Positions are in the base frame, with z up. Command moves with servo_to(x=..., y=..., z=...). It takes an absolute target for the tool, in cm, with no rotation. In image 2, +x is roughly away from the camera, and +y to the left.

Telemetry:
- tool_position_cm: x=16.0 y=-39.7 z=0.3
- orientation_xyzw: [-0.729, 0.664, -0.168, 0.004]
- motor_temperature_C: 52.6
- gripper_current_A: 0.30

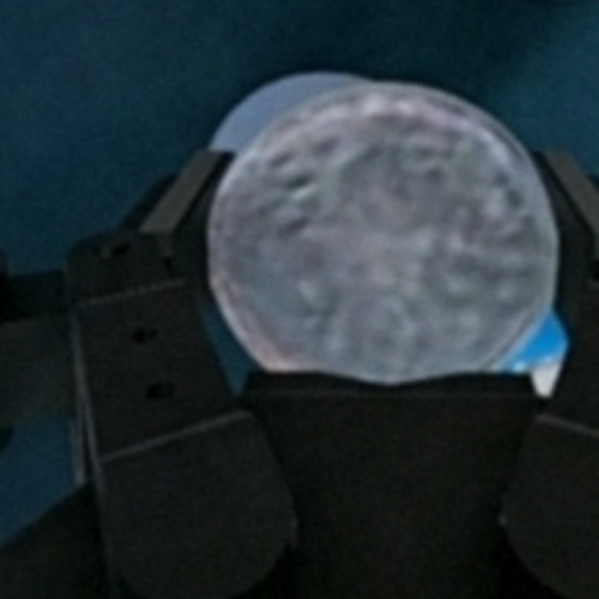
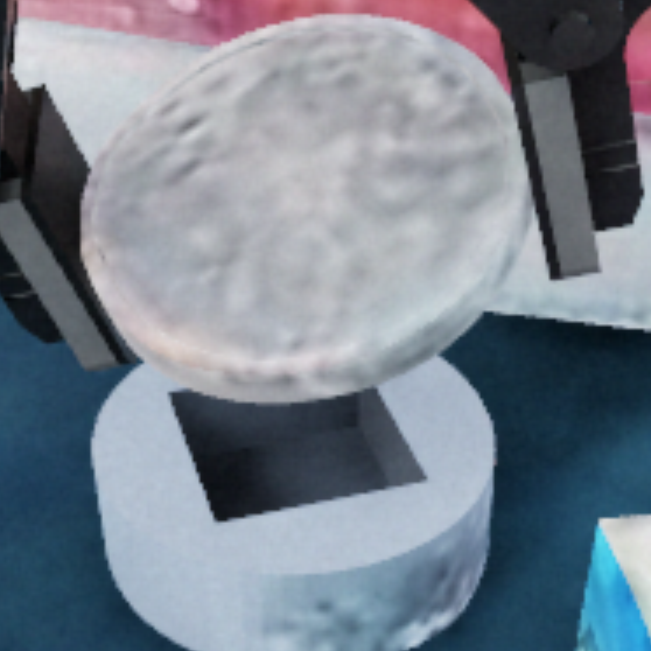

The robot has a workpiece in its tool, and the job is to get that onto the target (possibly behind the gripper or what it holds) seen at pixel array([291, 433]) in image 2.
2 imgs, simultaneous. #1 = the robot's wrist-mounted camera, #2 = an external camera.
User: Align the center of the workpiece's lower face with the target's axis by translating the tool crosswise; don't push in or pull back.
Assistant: servo_to(x=15.9, y=-39.4, z=0.3)
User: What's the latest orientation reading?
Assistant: [-0.729, 0.664, -0.168, 0.004]
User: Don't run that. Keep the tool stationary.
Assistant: servo_to(x=16.0, y=-39.7, z=0.3)
